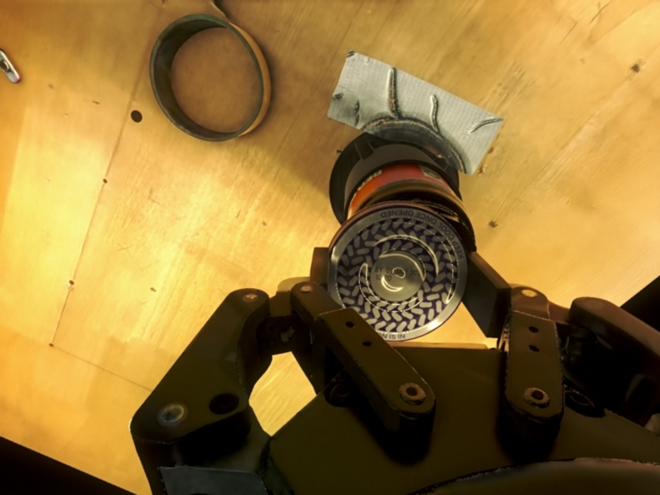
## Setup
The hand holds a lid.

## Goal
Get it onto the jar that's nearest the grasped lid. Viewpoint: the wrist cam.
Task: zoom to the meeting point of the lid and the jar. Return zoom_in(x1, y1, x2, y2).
zoom_in(230, 90, 510, 370)
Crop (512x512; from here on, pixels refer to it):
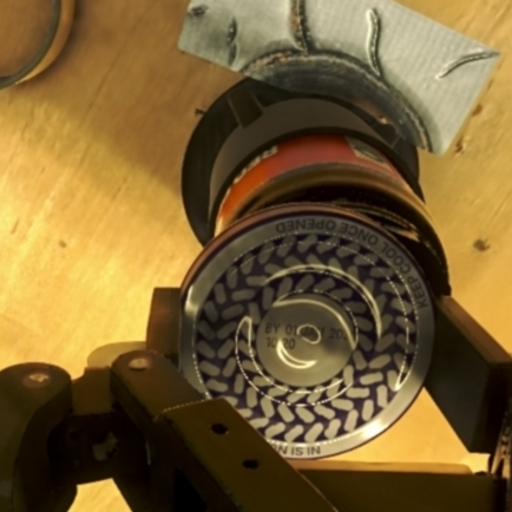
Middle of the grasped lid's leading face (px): (299, 330)
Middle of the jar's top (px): (338, 324)
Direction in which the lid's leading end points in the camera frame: [0.00, -0.25, 0.97]
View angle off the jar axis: 29 deg
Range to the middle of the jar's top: 17.6 cm
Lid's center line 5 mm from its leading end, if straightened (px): (300, 340)
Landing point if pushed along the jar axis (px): (297, 317)

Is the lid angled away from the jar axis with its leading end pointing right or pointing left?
Left

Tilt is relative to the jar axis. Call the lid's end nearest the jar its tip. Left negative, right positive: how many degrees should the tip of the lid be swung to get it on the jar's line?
8°

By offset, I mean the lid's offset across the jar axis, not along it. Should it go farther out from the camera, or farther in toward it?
Farther out from the camera, 5 mm.

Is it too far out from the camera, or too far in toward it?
Too far in toward the camera, 5 mm.

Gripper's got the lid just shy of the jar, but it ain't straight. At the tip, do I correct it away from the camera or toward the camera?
Toward

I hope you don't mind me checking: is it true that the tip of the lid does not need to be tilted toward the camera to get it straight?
No
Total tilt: 12 deg
